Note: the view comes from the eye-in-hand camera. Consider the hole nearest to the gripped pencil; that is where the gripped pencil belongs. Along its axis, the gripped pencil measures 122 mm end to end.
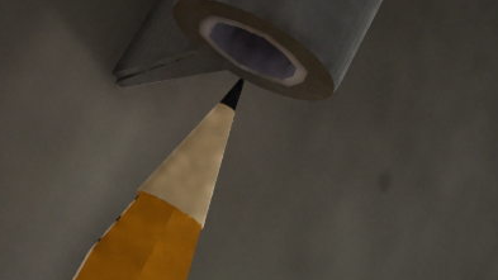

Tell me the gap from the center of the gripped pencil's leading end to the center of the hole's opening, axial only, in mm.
1.0
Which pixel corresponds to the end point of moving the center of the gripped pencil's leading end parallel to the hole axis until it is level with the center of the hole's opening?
[248, 68]
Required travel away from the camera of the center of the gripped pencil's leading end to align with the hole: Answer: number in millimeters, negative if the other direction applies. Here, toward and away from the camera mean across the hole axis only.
-3.6
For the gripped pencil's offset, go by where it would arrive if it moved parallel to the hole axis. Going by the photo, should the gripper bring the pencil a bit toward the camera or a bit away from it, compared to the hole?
A bit toward the camera, 3.6 mm.
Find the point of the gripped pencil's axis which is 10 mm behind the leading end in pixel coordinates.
[176, 197]
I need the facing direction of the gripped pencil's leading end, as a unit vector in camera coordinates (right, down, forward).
[0.48, -0.83, 0.29]
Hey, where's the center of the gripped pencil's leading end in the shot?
[242, 79]
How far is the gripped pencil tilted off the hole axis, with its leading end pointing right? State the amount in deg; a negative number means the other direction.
0
